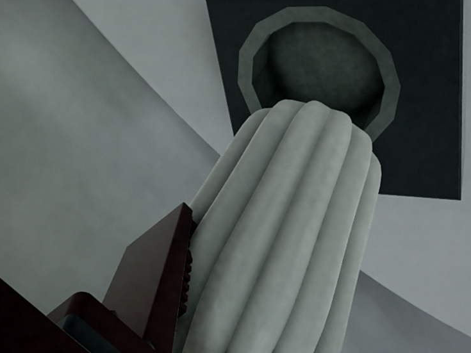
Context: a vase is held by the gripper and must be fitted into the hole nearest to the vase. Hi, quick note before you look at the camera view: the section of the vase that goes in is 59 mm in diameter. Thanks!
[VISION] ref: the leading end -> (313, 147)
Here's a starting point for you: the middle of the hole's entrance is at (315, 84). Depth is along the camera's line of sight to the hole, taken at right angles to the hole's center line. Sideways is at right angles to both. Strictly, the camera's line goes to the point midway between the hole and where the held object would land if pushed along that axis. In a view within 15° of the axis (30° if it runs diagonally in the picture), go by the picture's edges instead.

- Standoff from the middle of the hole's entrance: 33.4 mm
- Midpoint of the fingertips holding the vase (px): (233, 302)
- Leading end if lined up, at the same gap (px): (294, 125)
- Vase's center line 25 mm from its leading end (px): (295, 190)
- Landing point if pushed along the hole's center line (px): (333, 105)
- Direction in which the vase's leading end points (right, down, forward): [0.28, -0.56, 0.78]
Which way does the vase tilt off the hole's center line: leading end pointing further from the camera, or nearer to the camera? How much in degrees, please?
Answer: 4 deg nearer
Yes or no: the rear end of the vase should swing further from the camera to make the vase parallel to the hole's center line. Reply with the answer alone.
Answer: No
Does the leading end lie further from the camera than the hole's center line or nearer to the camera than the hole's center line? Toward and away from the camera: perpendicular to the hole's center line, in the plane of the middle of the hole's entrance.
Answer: Further
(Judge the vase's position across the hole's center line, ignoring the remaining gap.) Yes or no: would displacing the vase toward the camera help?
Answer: Yes
